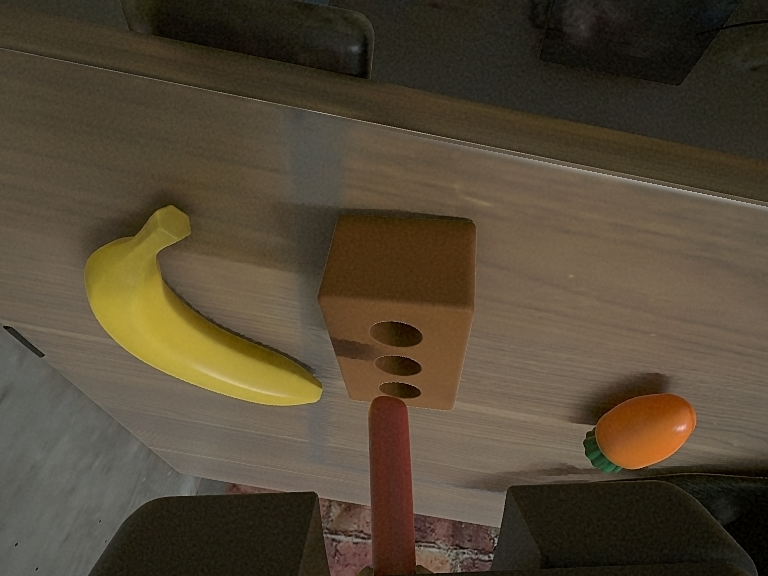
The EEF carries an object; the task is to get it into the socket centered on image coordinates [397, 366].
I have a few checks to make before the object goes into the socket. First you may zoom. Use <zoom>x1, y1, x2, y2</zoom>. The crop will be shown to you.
<zoom>230, 206, 600, 576</zoom>
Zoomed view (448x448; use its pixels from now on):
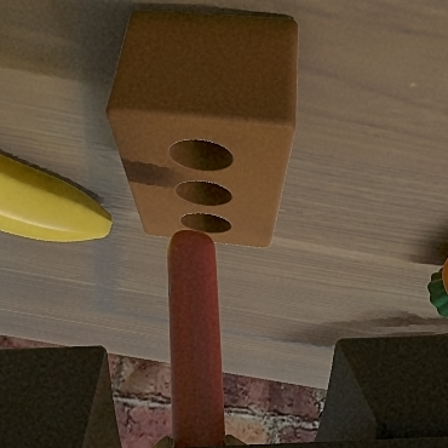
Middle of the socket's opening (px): [203, 193]
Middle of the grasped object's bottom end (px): [190, 234]
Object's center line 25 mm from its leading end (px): [187, 314]
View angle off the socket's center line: 65°
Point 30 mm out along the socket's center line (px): [192, 279]
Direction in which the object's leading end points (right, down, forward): [0.04, -0.77, 0.63]
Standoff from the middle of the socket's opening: 18.8 mm
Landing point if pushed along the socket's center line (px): [197, 180]
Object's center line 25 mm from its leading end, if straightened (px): [179, 315]

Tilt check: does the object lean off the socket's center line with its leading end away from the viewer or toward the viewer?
Away

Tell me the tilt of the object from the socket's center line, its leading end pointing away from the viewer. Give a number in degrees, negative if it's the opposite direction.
5

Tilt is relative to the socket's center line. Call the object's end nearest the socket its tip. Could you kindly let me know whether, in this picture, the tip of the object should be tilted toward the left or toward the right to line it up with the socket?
The tip should be tilted toward the right.

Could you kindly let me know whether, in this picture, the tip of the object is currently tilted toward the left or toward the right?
The tip is tilted toward the left.

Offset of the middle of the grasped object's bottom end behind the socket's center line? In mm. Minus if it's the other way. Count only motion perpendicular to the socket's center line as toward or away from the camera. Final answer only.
-10.0

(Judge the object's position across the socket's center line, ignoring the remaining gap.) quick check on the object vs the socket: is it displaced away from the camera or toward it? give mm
toward the camera, 10.0 mm
